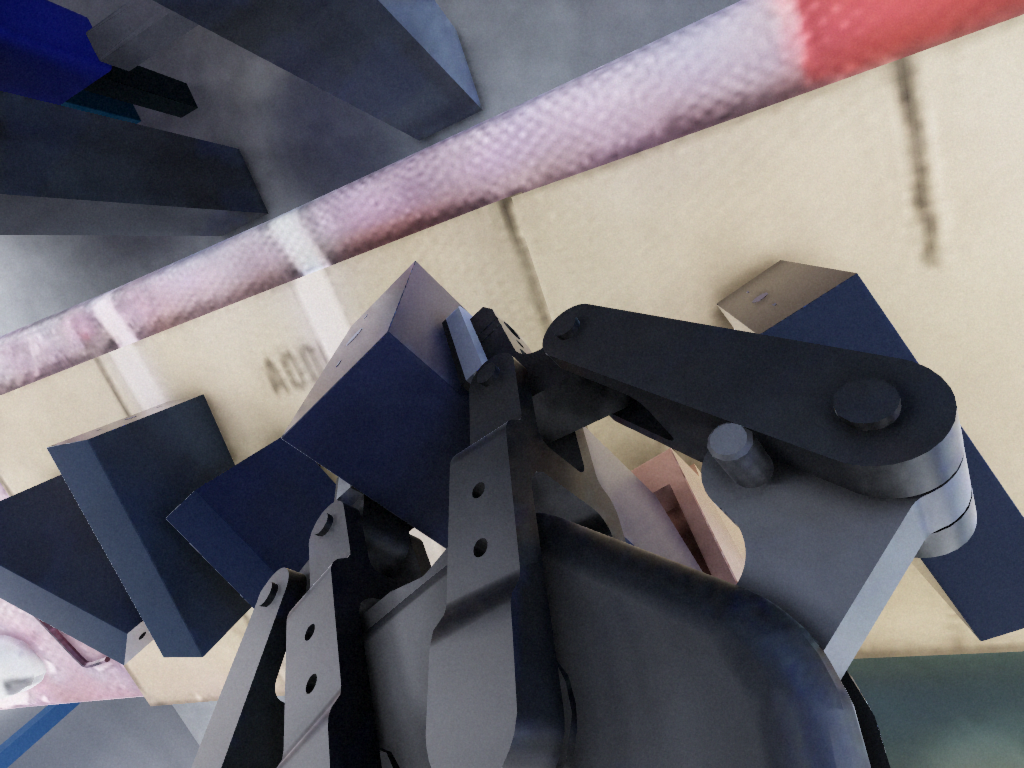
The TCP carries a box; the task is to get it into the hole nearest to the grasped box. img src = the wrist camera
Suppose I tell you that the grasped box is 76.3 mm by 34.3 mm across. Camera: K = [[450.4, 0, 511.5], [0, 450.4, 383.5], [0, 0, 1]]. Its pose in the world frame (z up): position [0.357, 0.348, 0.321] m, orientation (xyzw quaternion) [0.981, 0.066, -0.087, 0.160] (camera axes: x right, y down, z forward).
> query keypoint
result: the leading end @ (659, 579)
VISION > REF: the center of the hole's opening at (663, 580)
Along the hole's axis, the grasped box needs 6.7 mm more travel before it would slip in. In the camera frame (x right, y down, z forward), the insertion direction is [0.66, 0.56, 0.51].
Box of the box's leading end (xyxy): [600, 495, 748, 696]
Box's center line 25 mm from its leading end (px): (625, 550)
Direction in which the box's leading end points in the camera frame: [0.67, 0.63, 0.39]
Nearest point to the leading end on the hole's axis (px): (655, 575)
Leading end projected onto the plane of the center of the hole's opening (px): (667, 584)
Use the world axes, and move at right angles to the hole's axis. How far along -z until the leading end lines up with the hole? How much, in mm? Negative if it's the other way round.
2
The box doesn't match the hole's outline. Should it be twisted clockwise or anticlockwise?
clockwise
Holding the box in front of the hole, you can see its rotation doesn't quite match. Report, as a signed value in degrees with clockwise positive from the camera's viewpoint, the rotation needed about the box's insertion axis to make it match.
+9.6 degrees
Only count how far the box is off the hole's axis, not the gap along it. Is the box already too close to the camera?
Yes
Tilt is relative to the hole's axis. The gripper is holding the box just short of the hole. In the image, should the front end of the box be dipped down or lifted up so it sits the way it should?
up
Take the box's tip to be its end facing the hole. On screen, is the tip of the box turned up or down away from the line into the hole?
down
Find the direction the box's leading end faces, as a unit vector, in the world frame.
[0.69, -0.65, -0.30]
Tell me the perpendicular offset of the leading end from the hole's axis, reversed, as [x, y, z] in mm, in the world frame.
[-1.3, 0.0, -1.9]
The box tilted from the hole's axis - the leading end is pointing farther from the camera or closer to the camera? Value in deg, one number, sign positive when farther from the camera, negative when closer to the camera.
-6.9
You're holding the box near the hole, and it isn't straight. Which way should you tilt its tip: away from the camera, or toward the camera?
away
